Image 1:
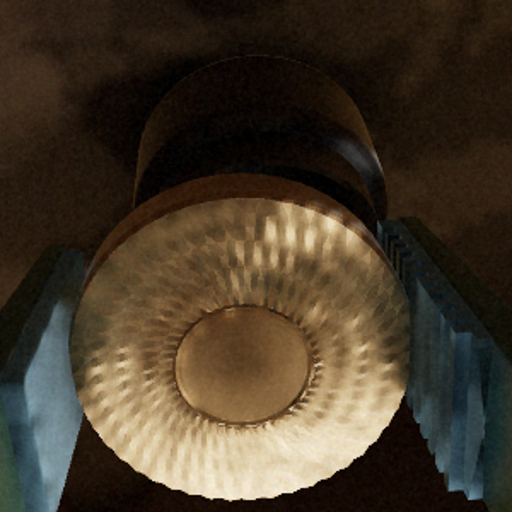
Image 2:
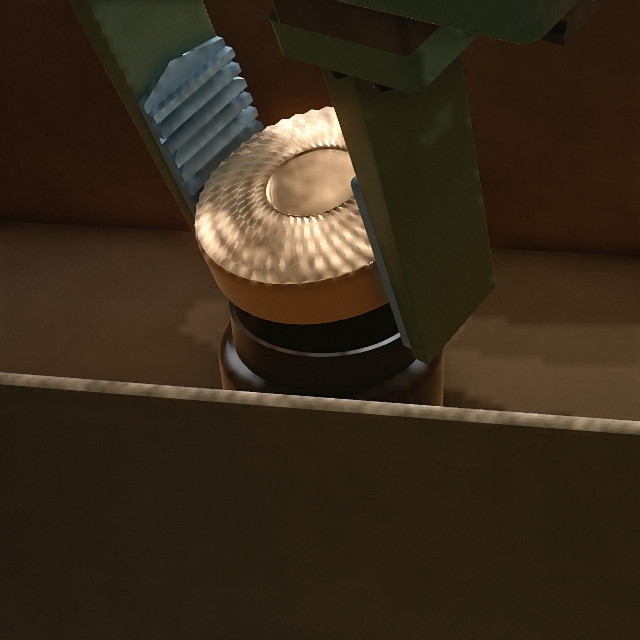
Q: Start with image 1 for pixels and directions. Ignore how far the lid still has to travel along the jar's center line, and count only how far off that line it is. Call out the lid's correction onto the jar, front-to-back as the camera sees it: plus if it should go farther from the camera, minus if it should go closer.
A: +4.2 mm
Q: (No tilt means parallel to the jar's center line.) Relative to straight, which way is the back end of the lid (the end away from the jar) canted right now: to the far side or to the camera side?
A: Camera side
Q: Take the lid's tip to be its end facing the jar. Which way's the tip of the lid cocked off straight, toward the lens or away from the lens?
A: Away
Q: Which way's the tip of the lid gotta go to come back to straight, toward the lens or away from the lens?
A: Toward
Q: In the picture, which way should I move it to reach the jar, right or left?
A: right
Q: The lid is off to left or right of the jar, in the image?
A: Left
